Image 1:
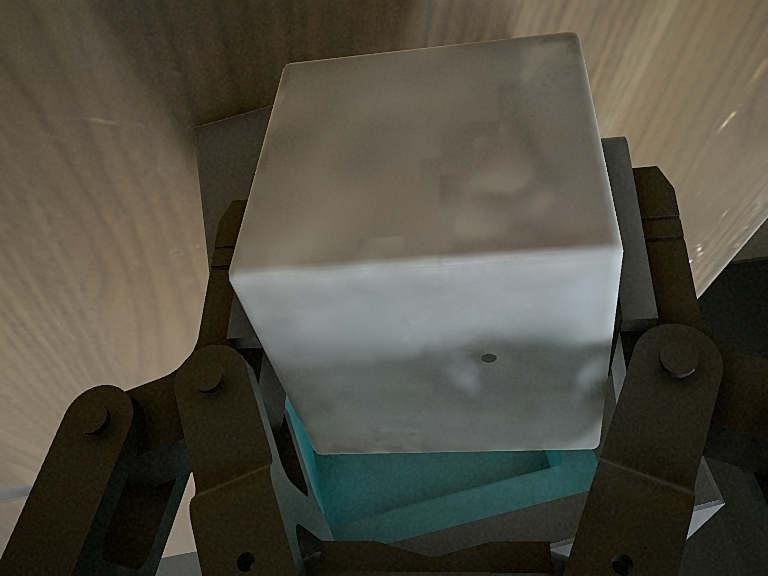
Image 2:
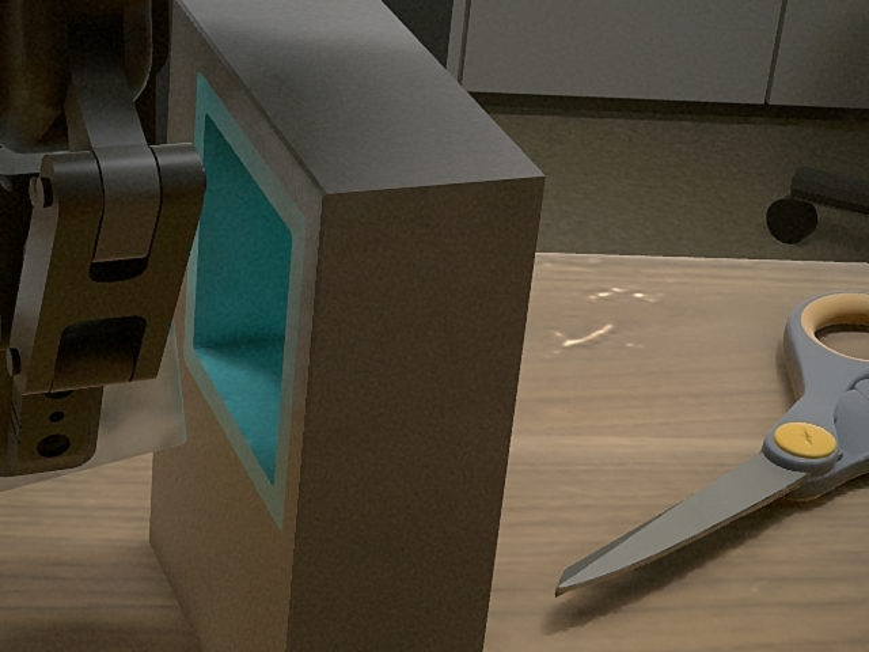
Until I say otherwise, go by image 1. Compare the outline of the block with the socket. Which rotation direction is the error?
Clockwise
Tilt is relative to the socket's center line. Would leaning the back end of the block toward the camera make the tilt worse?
No
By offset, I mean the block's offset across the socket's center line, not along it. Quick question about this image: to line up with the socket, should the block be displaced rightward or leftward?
It should be displaced leftward.
